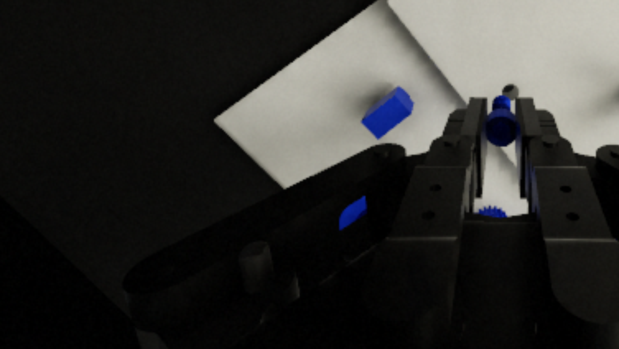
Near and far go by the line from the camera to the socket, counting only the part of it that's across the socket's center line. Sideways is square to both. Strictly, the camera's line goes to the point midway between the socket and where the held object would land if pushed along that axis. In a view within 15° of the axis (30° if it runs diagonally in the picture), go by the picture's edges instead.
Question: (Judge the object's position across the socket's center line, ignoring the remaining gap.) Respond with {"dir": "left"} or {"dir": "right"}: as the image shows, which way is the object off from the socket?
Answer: {"dir": "left"}
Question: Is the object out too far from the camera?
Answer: No
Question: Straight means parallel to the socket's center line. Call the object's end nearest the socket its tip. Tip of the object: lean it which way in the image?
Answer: Left
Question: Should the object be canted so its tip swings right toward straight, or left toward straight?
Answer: Left
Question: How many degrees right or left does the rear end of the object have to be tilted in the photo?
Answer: 8° right.
